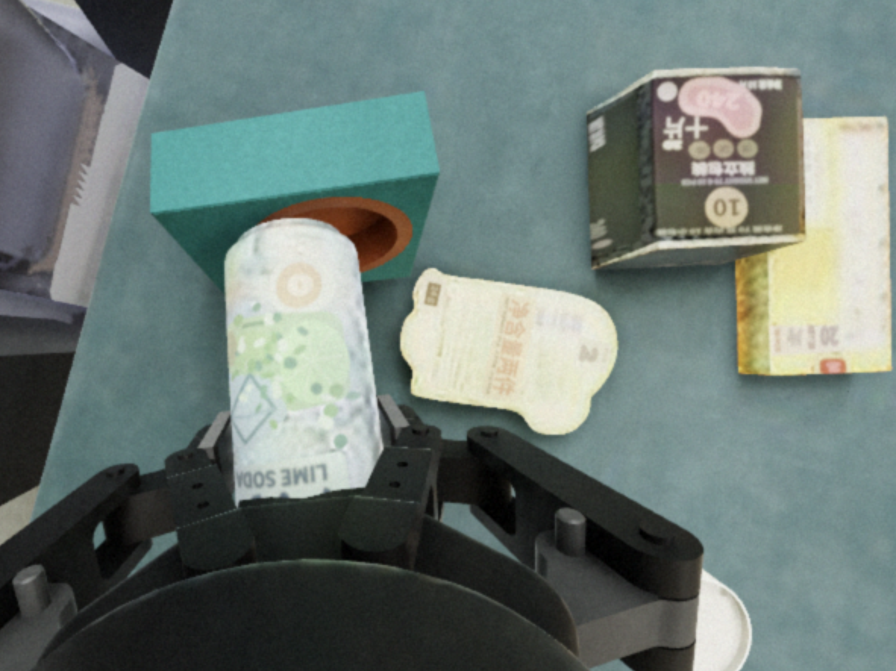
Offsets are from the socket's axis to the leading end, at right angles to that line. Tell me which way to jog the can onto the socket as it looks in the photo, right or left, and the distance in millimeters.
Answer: Right, 17.0 millimeters

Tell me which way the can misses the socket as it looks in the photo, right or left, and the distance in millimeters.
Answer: Left, 17.0 millimeters

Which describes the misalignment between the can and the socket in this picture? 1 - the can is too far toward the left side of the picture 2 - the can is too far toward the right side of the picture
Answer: 1

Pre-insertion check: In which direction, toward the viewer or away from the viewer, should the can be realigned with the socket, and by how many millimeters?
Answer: Away from the viewer, 10.9 mm
